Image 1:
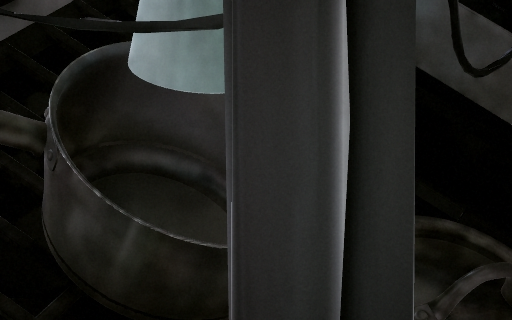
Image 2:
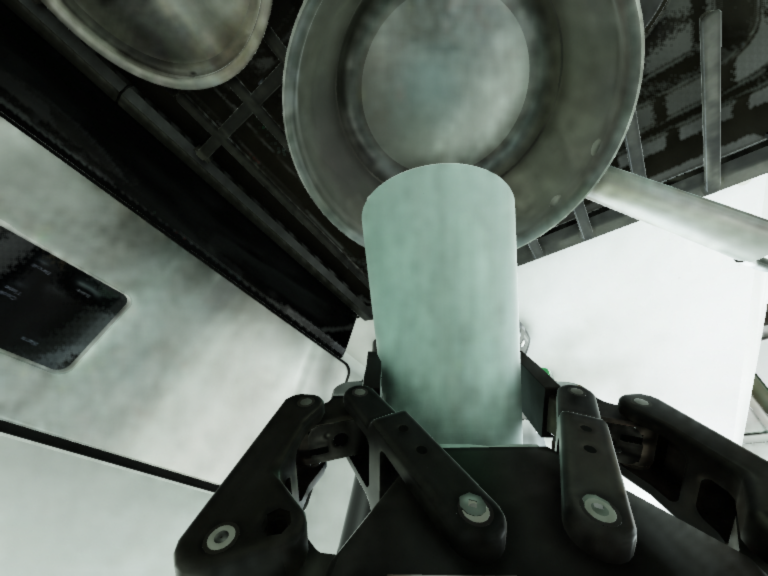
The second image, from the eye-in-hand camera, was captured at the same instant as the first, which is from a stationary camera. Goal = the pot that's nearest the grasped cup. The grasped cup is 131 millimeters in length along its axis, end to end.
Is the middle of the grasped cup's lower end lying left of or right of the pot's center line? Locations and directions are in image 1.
left
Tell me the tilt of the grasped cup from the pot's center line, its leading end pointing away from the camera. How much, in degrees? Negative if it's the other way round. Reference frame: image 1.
-13
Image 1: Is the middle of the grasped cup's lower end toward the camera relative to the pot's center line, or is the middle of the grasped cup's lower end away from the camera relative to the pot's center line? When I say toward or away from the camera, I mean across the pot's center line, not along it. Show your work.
Image 1: leading end at x=198, y=68, pot at x=200, y=135
Image 2: leading end at x=435, y=219, pot at x=444, y=146
Let g be the gap along the axis, d the offset away from image 1's camera, and s the offset to the right in image 1
s ≈ -16.7 mm
In image 1 it looks 39.3 mm out along the axis: 0.79 g + 0.61 d + 0.01 s = 39.3
In image 2 it looks -9.3 mm across the axis (right is positive): -0.75 d - 0.67 s = -9.3
Solving: g = 28.9 mm, d = 27.3 mm
Answer: away
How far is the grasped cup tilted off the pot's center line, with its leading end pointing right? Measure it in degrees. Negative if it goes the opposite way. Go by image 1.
16
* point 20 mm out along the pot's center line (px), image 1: x=209, y=111
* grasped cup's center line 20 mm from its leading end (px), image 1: x=200, y=38
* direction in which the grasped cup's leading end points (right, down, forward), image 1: [-0.10, 0.90, 0.42]
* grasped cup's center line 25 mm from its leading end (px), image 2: x=438, y=255
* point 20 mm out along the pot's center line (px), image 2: x=446, y=160
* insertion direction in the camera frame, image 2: [0.10, -0.72, 0.69]
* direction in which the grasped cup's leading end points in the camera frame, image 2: [0.00, -0.91, 0.41]
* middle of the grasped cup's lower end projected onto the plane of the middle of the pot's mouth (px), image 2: x=434, y=195
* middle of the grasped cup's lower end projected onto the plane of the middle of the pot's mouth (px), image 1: x=185, y=102
